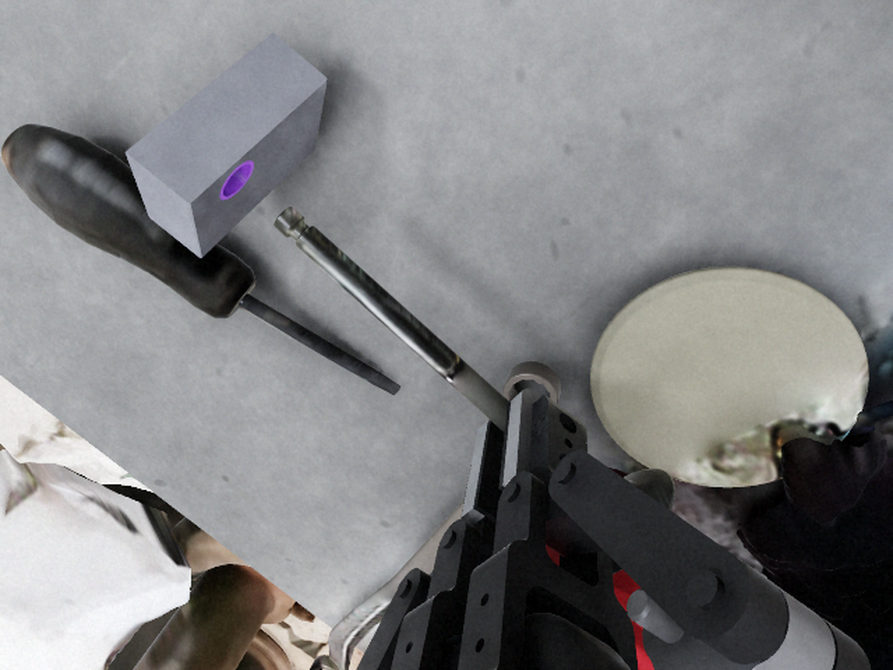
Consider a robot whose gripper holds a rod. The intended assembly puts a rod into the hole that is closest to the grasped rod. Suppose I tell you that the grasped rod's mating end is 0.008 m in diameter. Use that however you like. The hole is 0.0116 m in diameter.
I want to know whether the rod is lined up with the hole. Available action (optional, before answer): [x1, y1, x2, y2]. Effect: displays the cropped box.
[170, 80, 380, 290]
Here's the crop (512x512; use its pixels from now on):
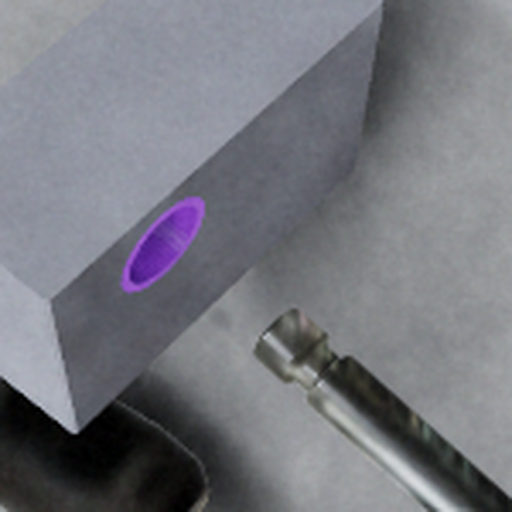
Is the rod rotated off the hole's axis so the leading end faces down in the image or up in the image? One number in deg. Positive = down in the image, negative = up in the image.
-2.7
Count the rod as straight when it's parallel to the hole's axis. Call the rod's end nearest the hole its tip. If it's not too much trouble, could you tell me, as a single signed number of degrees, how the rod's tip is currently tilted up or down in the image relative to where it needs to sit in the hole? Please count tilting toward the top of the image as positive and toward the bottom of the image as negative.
+2.7°
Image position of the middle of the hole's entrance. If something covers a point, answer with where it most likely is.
(163, 245)
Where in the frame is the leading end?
(275, 331)
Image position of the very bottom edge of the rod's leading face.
(252, 356)
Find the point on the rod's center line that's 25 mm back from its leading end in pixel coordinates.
(433, 472)
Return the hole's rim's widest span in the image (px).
98 px
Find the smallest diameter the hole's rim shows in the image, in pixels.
35 px
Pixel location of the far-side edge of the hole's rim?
(176, 255)
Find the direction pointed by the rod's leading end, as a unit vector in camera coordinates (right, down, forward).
[-0.74, -0.67, -0.05]
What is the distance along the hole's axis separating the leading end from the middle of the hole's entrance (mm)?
16.5 mm
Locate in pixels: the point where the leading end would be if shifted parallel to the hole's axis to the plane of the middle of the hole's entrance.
(165, 242)
